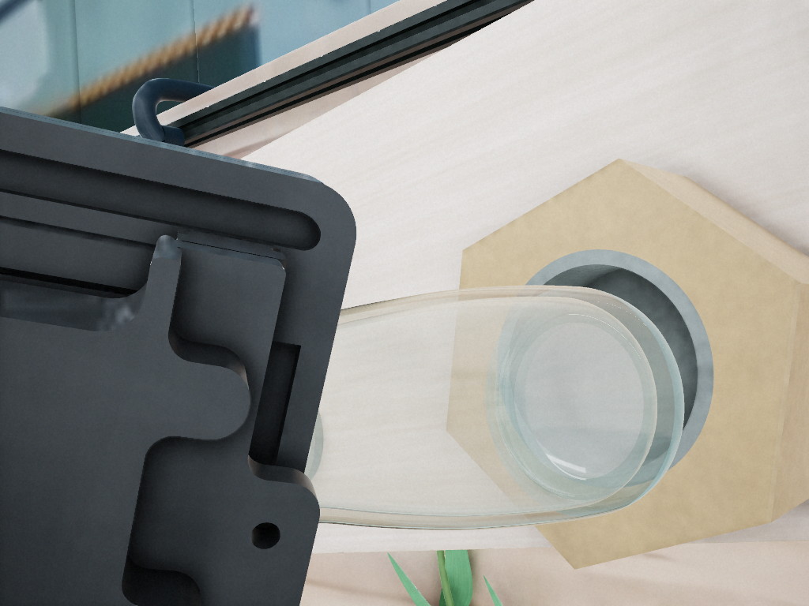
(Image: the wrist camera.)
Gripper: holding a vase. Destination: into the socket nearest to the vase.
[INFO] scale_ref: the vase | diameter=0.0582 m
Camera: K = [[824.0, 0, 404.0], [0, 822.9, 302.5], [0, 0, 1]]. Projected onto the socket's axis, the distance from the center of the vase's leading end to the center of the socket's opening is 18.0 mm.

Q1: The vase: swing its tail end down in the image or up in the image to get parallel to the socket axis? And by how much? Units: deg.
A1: down, 4 deg
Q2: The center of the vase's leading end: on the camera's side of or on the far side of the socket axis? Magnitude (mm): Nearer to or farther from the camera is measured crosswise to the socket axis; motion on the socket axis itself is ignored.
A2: camera's side, 6.2 mm
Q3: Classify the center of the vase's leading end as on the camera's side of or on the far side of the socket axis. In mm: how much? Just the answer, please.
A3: camera's side, 6.2 mm
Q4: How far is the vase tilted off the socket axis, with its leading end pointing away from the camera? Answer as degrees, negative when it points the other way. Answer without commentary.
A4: -6
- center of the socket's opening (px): [595, 368]
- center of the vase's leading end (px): [588, 399]
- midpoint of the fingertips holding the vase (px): [196, 386]
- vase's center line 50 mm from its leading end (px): [456, 408]
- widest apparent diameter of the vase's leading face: 215 px
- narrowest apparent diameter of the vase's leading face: 178 px
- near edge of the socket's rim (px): [695, 350]
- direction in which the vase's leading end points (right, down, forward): [0.74, 0.04, 0.68]
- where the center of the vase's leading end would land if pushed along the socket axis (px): [620, 393]
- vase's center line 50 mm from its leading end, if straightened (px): [475, 421]
